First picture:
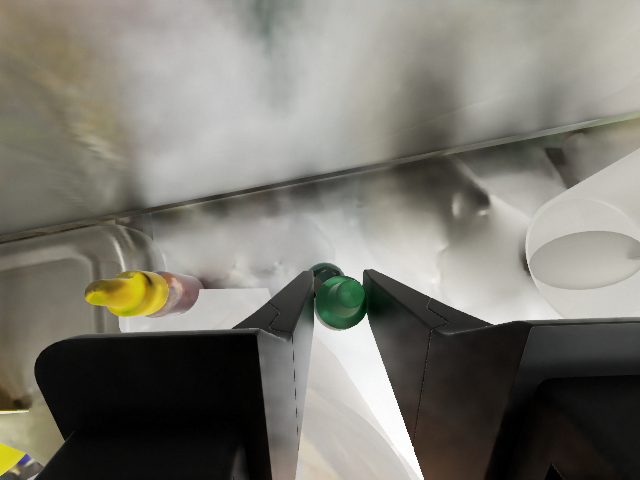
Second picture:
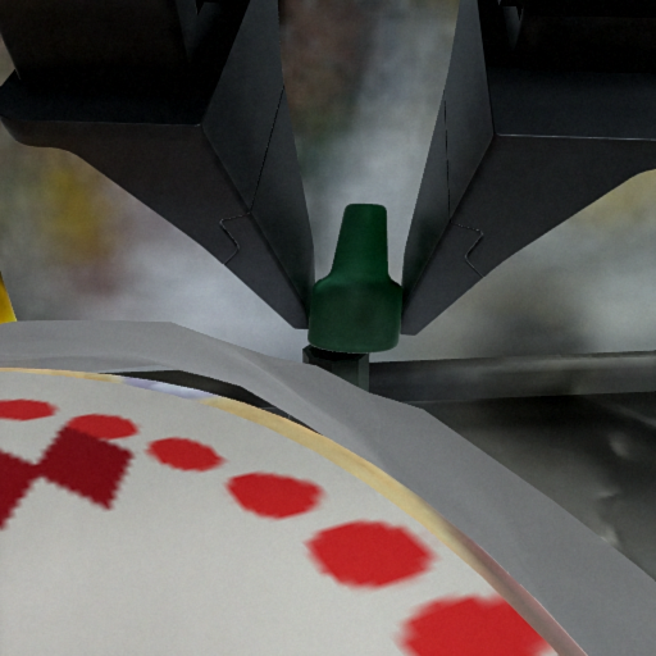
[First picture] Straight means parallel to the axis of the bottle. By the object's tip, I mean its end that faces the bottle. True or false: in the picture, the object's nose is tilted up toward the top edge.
False
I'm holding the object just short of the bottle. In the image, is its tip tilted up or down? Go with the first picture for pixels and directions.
Down
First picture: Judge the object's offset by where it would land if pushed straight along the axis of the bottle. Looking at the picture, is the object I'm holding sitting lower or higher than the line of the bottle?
lower
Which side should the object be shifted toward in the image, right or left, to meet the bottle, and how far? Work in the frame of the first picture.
Left, 4.9 mm
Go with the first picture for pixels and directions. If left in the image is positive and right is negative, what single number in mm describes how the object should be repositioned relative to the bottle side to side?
+4.9 mm
